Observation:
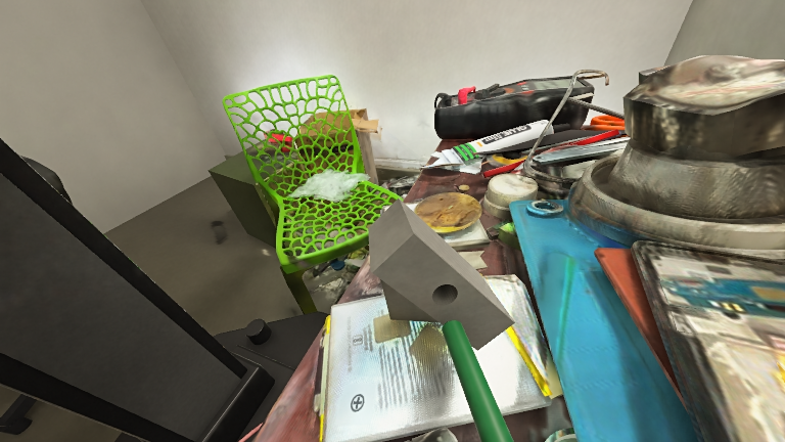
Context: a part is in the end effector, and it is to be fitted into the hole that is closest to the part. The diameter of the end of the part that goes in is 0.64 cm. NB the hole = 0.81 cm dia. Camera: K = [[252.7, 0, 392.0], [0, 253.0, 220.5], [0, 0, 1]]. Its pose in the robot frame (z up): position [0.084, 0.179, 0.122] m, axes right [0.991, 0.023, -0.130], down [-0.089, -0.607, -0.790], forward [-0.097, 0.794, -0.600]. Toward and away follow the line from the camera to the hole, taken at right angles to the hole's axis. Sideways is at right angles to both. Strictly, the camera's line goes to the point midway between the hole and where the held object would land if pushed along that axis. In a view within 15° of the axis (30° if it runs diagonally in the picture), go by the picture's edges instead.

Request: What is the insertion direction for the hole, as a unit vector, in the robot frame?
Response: [-0.16, 0.96, -0.22]
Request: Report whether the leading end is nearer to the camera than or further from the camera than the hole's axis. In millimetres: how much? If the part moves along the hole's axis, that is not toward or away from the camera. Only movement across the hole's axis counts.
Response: further, 7.7 mm
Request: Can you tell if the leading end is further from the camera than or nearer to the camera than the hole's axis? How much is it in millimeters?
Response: further, 7.7 mm
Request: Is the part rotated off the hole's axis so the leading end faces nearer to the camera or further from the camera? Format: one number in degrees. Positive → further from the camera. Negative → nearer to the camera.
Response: -7
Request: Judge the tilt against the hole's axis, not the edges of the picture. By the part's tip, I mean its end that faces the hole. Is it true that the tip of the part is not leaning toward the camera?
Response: No
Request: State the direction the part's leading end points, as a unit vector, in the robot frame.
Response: [-0.18, 0.98, -0.09]
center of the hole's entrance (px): (444, 295)
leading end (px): (451, 326)
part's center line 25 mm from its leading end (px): (489, 422)
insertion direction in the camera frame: [-0.11, -0.40, 0.91]
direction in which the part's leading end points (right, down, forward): [-0.15, -0.51, 0.85]
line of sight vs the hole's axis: 43°
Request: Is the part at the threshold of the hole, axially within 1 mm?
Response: no
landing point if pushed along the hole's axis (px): (446, 314)
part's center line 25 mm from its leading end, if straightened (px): (488, 415)
